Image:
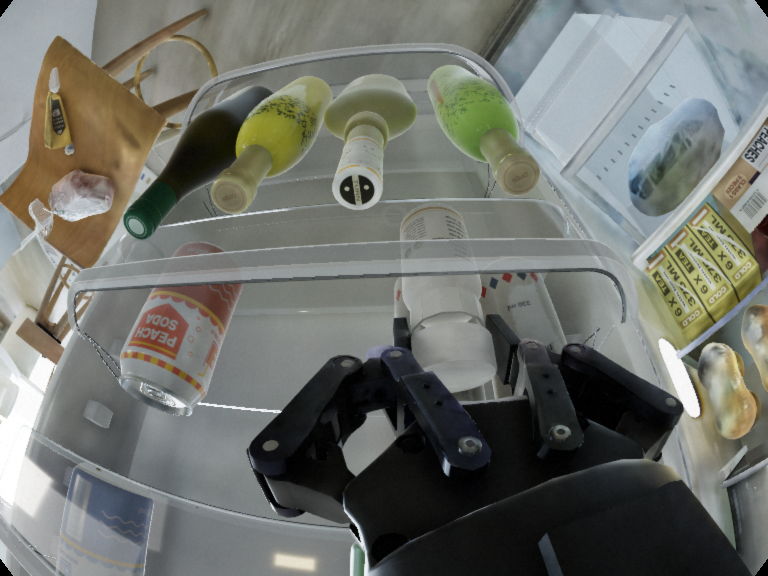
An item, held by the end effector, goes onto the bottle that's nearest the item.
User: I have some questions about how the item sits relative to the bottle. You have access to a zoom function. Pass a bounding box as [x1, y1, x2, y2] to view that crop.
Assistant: [370, 280, 510, 420]
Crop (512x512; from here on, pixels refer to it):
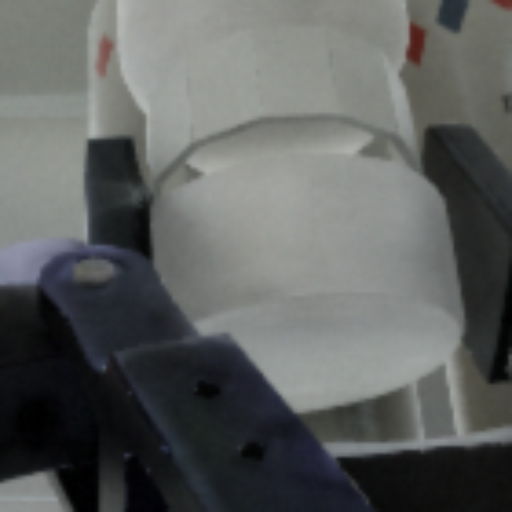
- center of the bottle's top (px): (286, 200)
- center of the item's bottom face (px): (288, 236)
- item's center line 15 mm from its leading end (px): (299, 335)
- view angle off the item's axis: 62.8°
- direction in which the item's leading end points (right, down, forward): [-0.01, -0.79, 0.62]
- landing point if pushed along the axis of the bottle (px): (285, 215)
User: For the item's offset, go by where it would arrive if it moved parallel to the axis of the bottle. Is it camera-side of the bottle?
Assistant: No.
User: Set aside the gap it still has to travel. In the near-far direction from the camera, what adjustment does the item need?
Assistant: Move it nearer the camera.
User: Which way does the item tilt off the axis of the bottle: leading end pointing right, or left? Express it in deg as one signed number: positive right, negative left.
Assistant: -0.5
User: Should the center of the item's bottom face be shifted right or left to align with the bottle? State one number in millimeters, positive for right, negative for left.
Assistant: +0.4
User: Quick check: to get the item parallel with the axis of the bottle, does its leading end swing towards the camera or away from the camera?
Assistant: away
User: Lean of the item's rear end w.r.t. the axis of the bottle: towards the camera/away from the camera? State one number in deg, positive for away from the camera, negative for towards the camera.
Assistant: +4.2
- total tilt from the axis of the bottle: 4.2°
